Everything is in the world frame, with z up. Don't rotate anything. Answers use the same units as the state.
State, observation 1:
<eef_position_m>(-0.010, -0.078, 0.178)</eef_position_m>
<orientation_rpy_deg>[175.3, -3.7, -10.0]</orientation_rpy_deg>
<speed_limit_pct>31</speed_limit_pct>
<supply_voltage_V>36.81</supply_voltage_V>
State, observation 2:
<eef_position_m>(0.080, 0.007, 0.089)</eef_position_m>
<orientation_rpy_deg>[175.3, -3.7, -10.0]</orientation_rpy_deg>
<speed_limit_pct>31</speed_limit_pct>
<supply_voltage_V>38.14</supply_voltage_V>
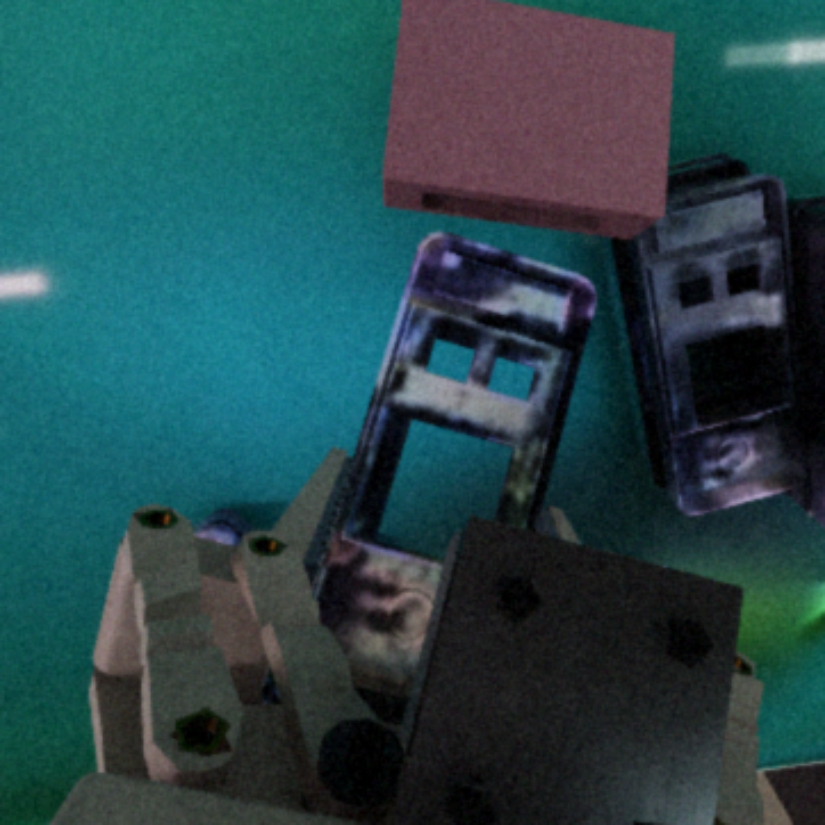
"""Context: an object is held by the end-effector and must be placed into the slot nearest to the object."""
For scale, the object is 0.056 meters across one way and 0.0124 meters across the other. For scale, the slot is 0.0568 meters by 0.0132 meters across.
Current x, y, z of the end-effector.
(0.080, 0.007, 0.089)

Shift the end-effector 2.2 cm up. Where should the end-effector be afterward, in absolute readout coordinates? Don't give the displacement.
(0.080, 0.007, 0.111)
